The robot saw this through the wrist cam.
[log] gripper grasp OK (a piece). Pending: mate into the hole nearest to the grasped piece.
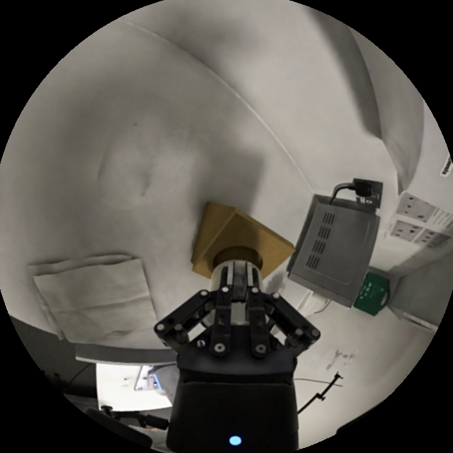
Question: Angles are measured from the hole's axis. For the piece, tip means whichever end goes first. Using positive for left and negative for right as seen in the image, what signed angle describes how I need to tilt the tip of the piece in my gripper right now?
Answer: 2°
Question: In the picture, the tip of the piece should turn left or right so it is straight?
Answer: left
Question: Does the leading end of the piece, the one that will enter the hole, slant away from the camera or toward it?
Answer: away
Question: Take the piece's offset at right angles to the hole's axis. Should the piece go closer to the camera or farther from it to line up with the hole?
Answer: Closer
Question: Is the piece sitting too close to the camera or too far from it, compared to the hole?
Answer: Too far
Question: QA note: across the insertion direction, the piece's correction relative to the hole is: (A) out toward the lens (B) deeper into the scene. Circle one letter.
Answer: A
